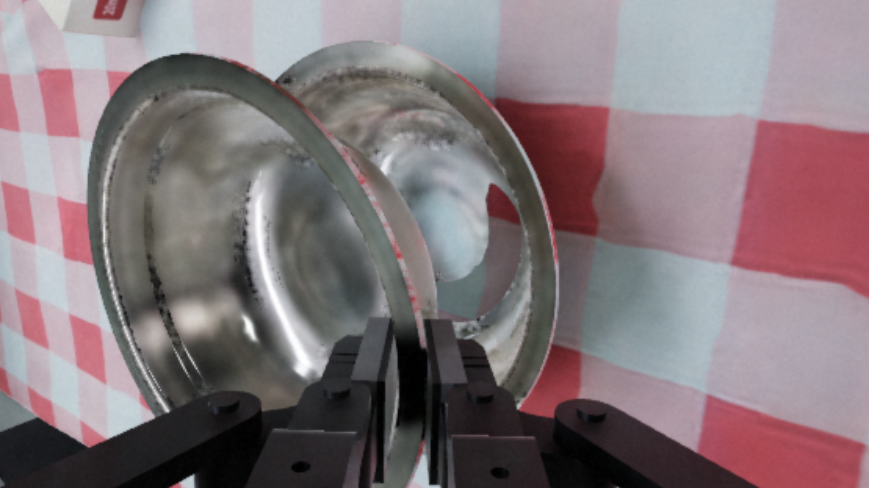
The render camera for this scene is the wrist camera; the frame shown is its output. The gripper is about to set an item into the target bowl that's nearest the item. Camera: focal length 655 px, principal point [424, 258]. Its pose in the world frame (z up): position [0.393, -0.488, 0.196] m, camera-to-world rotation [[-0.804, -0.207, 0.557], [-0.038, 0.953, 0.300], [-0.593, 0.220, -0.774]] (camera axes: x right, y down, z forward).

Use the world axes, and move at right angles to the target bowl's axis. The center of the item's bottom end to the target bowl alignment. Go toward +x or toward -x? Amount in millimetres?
-x, 5 mm
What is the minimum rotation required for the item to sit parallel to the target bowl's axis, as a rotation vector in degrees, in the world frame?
[4, 0, 0]
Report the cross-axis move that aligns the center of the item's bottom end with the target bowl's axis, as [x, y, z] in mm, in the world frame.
[-5.2, -2.8, 0.0]
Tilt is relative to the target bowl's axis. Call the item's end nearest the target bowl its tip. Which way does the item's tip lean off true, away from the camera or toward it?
Toward
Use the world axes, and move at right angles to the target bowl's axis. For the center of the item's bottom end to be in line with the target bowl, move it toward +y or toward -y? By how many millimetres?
-y, 3 mm
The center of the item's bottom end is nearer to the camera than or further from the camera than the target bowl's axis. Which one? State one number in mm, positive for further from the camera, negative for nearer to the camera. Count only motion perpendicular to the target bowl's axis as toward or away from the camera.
6
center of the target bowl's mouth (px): [366, 257]
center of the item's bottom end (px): [338, 267]
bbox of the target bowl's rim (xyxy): [244, 62, 533, 433]
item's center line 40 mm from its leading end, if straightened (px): [235, 302]
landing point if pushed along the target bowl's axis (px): [354, 262]
